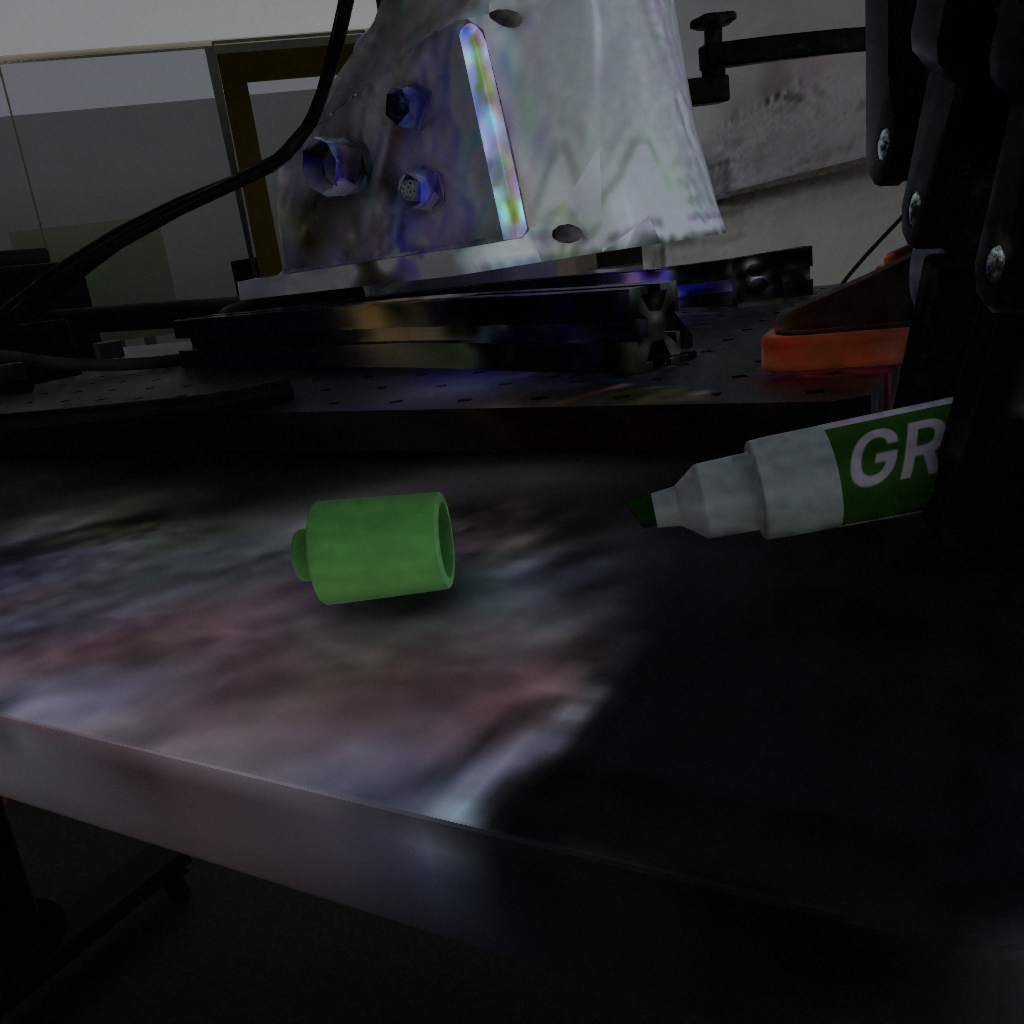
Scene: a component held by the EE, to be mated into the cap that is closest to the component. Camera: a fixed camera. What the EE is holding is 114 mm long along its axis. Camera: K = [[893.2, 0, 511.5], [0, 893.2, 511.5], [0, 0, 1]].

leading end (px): (627, 512)
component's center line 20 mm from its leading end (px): (745, 489)
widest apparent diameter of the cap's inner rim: 76 px
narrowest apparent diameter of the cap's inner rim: 13 px
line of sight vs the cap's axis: 80 degrees
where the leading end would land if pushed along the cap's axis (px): (443, 531)
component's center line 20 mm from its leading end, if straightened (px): (746, 500)
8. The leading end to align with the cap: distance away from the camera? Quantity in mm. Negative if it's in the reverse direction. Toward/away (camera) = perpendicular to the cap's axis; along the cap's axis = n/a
2
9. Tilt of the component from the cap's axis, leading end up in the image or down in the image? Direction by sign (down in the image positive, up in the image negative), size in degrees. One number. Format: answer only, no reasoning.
5
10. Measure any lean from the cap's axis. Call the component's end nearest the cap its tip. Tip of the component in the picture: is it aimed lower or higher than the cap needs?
lower
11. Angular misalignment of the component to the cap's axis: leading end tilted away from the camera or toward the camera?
away
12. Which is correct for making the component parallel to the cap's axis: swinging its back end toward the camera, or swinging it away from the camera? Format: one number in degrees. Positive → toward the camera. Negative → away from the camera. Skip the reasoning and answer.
-3
